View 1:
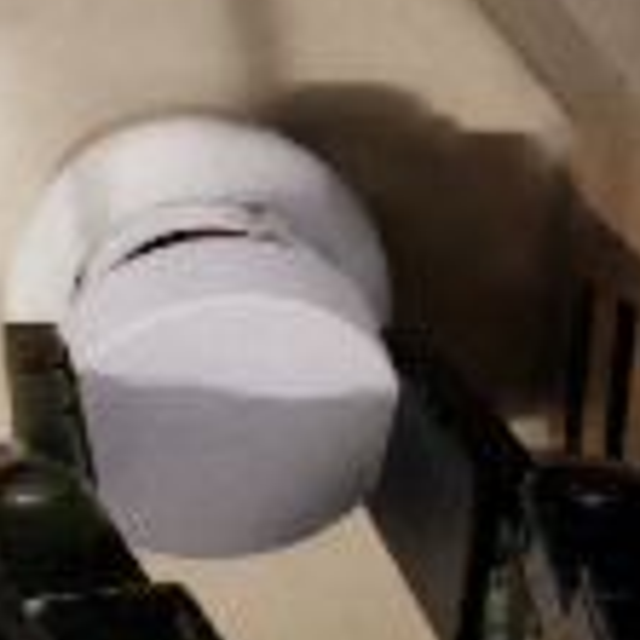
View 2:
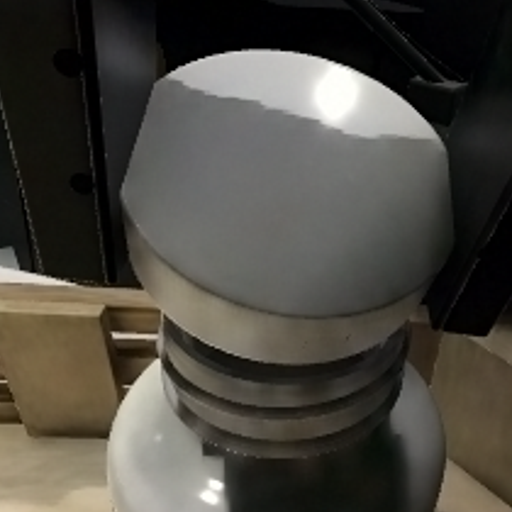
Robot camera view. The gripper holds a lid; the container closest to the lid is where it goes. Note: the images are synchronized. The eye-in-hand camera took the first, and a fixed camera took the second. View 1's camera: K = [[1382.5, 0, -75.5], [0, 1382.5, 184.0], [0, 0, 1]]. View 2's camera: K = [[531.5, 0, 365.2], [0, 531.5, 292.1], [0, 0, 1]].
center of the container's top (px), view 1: (204, 348)
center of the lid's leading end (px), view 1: (210, 374)
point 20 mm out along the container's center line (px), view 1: (215, 387)
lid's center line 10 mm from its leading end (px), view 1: (225, 431)
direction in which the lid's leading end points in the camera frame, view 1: [0.01, -0.53, 0.85]
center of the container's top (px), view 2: (287, 299)
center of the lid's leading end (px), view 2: (289, 223)
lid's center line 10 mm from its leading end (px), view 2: (300, 171)
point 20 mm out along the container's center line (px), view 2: (291, 168)
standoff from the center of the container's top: 12.6 mm
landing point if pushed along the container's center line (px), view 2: (287, 300)
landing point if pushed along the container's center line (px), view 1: (204, 350)
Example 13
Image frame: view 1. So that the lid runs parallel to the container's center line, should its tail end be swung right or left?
left
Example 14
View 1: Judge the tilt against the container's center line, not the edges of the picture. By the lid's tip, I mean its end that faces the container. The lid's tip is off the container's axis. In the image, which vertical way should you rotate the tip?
Down
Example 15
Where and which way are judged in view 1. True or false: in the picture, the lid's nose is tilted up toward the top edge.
True
